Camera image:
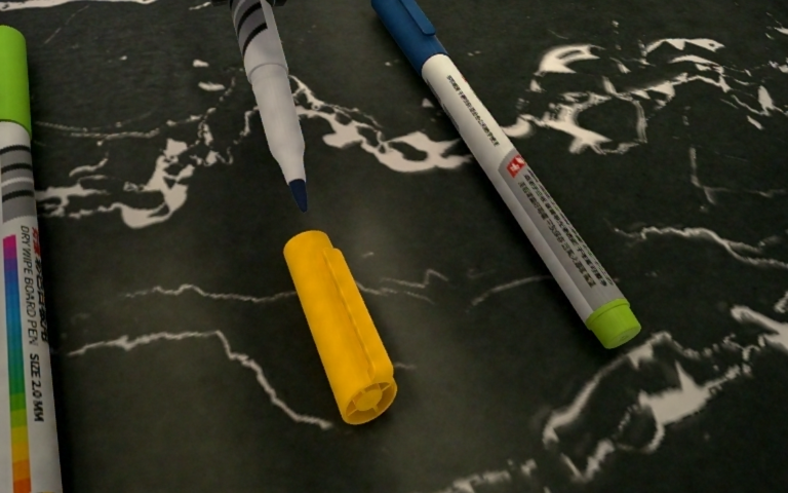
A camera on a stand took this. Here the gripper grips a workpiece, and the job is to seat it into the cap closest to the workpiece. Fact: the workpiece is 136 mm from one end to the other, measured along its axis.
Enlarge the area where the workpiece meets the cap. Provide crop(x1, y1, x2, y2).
crop(220, 90, 460, 330)
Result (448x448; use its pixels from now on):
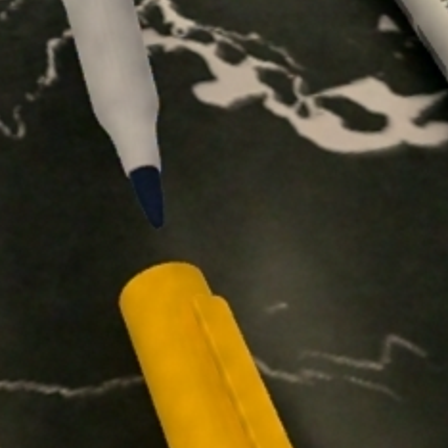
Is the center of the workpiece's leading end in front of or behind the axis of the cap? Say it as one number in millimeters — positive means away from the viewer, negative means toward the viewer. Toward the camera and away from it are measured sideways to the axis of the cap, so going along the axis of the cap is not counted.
-8.7
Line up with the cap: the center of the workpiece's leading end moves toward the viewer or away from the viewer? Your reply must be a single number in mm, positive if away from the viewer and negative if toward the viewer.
8.7
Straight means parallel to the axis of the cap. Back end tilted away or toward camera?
toward
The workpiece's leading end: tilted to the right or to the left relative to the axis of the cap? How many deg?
left, 7 deg
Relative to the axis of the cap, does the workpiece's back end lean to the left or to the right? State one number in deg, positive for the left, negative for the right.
-7
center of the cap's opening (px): (161, 291)
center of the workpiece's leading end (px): (159, 228)
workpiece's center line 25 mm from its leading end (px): (111, 50)
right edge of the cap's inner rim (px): (197, 276)
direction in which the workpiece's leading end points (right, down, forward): [0.28, 0.90, -0.32]
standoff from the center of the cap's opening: 2.3 mm
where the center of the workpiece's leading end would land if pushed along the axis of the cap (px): (164, 242)
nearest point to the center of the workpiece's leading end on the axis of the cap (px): (156, 277)
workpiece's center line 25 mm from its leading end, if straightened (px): (100, 89)
